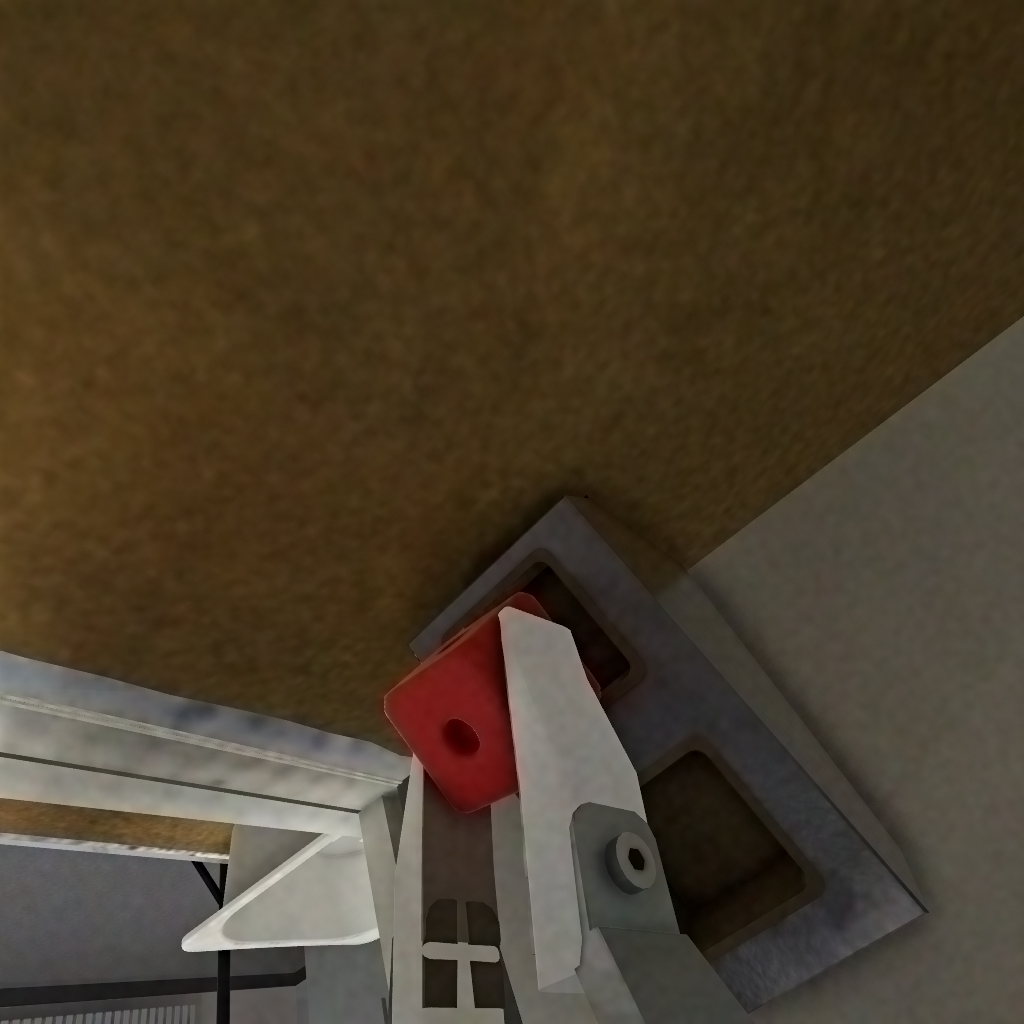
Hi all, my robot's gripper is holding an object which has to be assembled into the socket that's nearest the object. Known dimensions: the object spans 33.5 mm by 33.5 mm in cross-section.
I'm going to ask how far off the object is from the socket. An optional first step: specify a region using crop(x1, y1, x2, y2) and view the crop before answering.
crop(320, 410, 700, 790)
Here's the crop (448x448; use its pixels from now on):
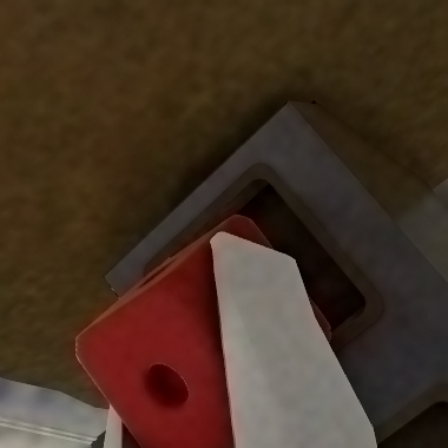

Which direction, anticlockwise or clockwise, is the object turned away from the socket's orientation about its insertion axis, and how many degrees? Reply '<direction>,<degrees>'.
clockwise,8

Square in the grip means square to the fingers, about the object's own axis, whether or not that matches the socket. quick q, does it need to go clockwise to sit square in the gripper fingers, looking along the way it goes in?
no

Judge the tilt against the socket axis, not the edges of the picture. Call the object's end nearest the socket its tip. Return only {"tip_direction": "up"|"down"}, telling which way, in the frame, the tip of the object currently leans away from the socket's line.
{"tip_direction": "up"}

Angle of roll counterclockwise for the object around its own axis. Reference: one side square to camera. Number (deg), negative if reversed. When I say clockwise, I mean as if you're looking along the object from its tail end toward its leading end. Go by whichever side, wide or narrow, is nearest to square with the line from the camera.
-15

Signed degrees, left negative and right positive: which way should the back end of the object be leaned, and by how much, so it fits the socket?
+5°

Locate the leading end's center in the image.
(240,299)

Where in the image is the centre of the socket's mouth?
(254,288)

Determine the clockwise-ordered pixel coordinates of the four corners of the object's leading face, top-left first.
(152,271), (246,206), (339,330), (235,383)

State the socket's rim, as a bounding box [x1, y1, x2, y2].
[151, 172, 372, 405]

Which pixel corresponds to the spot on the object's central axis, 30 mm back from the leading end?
(174,377)

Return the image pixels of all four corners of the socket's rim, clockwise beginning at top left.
(151,273), (260,172), (372,306), (248,405)

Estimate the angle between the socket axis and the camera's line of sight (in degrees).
23 degrees

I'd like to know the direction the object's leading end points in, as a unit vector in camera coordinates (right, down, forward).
[0.44, -0.27, 0.86]

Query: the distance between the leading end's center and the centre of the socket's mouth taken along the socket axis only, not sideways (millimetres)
10.1 mm

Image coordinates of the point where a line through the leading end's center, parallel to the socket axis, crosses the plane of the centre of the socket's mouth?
(255,289)

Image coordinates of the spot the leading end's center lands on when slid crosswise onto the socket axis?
(240,298)
